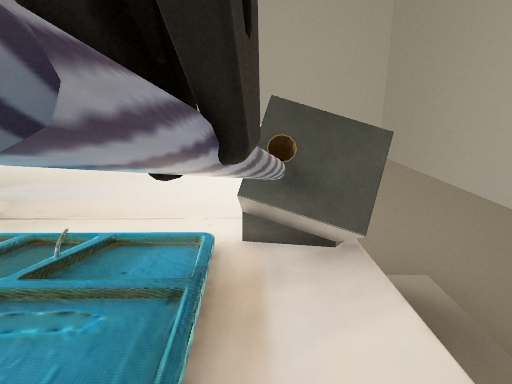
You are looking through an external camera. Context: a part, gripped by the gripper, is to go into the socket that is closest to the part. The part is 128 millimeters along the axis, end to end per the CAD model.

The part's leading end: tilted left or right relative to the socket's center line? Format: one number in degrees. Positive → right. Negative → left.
7
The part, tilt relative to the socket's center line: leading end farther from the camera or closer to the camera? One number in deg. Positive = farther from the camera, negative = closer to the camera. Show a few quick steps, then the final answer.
Leading end at (274, 169)
50 mm back along its center line: (244, 160)
If it were straight, that would be at (287, 110)
The difference has a component of 54.8 px closer to the camera
At about 4.63 px/mm, that's 54.8 / 4.63 = 11.8 mm
Its rear end leans asin(11.8 / 50) = 14° that way, so its leading end points farther from the camera
=> 14
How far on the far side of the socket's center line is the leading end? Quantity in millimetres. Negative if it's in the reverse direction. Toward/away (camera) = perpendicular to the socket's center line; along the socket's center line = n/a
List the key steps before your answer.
Leading end at (274, 169), socket at (281, 148)
Gap along the axis ≈ 2.8 mm
Pushed straight in, it lands at (274, 171)
Its miss has a component of 23.9 px closer to the camera
Scale that way ≈ 2.68 px/mm
Offset = 23.9 / 2.68 = 8.9 mm
=> -8.9
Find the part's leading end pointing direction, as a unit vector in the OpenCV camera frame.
[0.18, -0.03, 0.98]
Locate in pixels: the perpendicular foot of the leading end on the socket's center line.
(282, 145)
